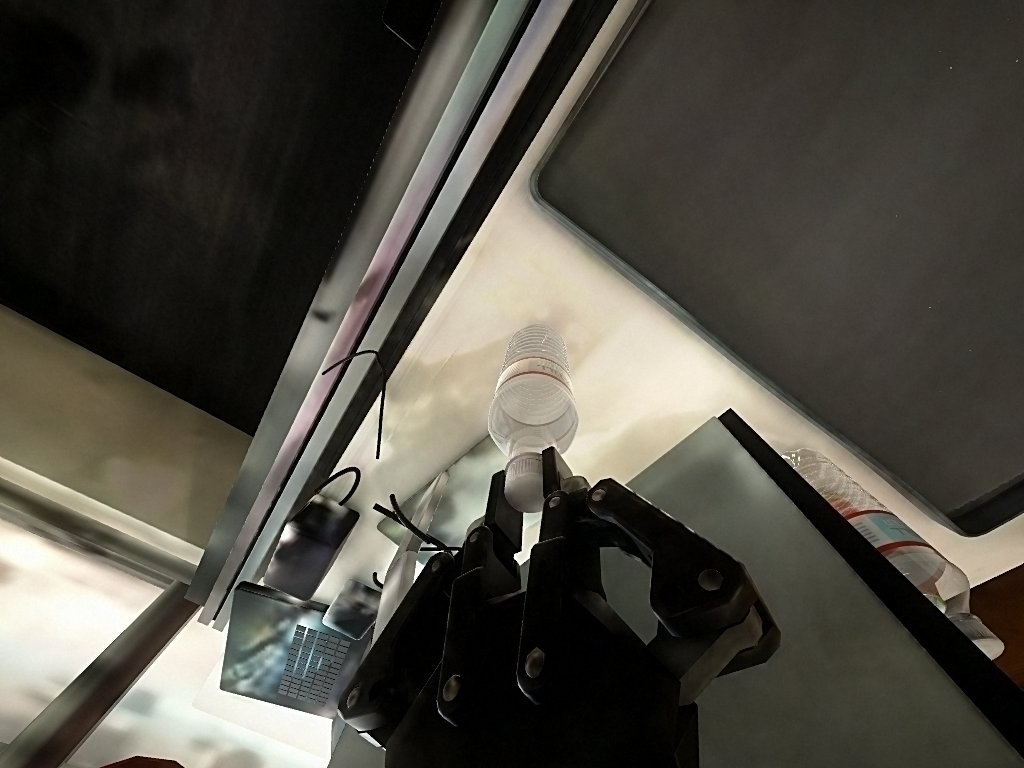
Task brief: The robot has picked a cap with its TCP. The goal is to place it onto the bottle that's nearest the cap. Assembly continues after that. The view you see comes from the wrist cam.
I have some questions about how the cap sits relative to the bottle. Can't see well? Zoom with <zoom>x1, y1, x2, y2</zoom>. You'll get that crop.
<zoom>510, 400, 610, 500</zoom>
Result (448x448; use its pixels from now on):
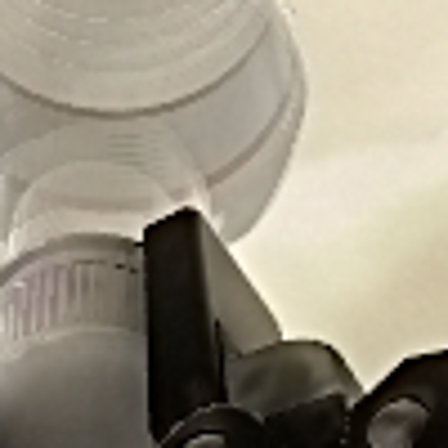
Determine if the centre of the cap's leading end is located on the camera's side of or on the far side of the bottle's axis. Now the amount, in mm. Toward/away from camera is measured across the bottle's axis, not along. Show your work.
Leading end at (92, 325), bottle at (92, 295)
Gap along the axis ≈ 10.4 mm
Pushed straight on, it lands at (95, 271)
Its miss has a component of 24.6 px towards the camera
Scale that way ≈ 6.59 px/mm
Offset = 24.6 / 6.59 = 3.7 mm
Final answer: 3.7 mm to the camera's side
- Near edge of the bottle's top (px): (96, 221)
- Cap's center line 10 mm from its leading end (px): (91, 384)
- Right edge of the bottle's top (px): (182, 301)
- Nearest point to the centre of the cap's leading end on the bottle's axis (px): (89, 351)
